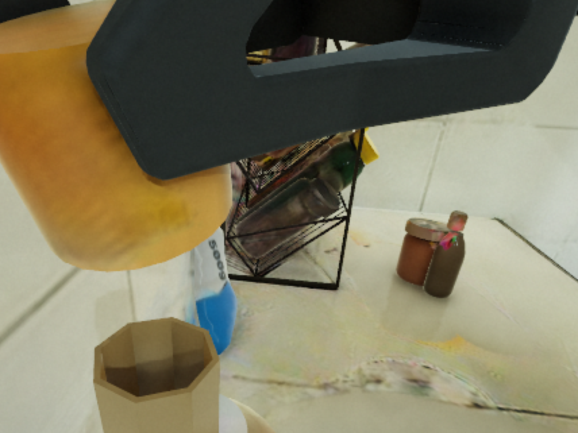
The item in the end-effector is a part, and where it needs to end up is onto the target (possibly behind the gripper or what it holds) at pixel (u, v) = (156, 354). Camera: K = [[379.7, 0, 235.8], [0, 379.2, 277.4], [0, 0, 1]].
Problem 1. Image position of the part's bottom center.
(141, 206)

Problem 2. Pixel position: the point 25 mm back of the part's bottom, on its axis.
(88, 49)

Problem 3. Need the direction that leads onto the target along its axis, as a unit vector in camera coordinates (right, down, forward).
[-0.03, 0.87, 0.49]

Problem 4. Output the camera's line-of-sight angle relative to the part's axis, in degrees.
59 deg

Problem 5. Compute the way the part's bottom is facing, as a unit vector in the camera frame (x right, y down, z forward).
[0.11, 0.71, 0.70]

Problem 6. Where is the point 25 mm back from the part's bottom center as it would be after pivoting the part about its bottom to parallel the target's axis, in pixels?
(125, 42)

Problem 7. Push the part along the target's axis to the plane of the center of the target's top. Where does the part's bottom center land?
(154, 354)

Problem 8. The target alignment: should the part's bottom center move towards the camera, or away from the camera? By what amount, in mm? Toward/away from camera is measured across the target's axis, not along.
0.0 mm

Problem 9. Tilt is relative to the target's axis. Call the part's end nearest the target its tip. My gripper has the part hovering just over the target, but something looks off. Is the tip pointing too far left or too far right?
Too far right.

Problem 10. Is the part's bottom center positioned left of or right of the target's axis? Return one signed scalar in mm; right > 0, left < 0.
-0.3

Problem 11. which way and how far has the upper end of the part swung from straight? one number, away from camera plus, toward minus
-13°
